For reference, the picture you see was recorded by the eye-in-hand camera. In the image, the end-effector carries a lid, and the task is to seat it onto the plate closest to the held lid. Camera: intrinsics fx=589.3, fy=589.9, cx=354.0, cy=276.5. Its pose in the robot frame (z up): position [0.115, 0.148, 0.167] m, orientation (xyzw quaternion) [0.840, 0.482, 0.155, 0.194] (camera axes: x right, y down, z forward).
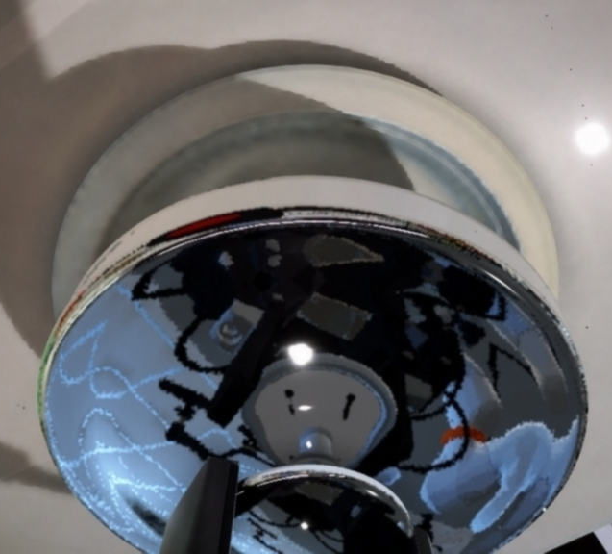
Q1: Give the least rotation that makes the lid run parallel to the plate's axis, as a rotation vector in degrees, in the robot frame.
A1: [-5, -2, 0]
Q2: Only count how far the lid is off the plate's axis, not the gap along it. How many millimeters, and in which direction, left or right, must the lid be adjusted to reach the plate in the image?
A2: 1.2 mm, left
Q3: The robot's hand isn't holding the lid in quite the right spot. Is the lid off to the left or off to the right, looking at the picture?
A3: It's off to the right.
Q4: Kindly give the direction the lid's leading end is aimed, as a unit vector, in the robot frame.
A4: [-0.04, 0.10, -0.99]
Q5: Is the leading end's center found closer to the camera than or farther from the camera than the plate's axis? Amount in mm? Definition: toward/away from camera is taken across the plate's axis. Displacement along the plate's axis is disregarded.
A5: 2.4 mm farther
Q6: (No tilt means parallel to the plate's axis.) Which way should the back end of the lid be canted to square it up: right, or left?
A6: It should be canted right.
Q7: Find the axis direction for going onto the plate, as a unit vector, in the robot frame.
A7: [0.00, 0.00, -1.00]
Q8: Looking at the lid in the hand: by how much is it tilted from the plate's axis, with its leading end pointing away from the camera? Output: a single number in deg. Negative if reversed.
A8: -5
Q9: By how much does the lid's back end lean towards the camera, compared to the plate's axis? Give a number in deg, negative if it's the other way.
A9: -5
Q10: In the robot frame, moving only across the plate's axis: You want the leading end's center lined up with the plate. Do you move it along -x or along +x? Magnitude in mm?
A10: 2.7 mm -x
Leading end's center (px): [318, 405]
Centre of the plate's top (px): [312, 333]
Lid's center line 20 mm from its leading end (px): [314, 468]
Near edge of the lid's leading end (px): [312, 172]
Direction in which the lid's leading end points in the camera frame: [-0.01, -0.54, 0.84]
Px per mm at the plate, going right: 3.3
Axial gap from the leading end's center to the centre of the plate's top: 30.2 mm
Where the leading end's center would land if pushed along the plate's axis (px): [316, 339]
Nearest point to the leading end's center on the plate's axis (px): [314, 398]
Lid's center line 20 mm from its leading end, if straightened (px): [320, 463]
